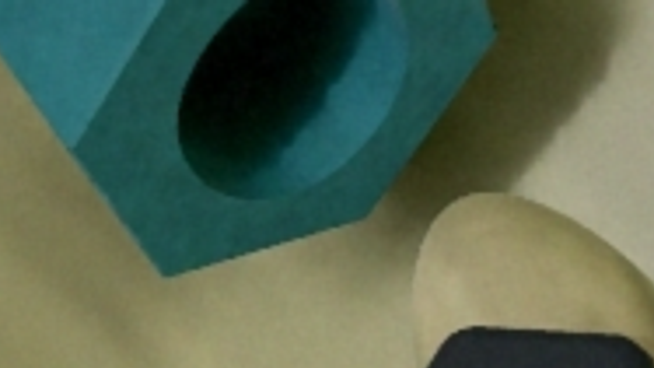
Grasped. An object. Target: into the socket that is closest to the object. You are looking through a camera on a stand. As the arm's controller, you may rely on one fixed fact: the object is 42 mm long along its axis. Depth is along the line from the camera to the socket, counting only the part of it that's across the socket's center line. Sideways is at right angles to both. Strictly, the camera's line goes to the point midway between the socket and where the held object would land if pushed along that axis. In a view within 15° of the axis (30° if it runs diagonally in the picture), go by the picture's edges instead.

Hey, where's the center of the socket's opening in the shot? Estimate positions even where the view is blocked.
(293, 90)
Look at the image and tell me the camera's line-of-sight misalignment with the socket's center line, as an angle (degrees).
51°
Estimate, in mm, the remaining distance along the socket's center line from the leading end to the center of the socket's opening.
23 mm
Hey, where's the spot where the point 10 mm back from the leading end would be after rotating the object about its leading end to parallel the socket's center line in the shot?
(530, 291)
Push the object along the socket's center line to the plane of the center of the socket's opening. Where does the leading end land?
(307, 21)
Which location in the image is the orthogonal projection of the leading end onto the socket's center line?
(439, 271)
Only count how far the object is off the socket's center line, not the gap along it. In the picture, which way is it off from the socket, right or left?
right
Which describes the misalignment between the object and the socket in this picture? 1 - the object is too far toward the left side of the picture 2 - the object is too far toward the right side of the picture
2
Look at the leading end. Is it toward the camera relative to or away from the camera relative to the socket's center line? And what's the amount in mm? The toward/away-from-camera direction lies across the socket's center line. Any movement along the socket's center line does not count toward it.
toward, 5 mm
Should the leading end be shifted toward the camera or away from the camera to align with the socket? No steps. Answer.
away
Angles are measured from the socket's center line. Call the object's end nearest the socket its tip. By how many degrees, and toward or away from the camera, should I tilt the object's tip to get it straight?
16 degrees, away from the camera.
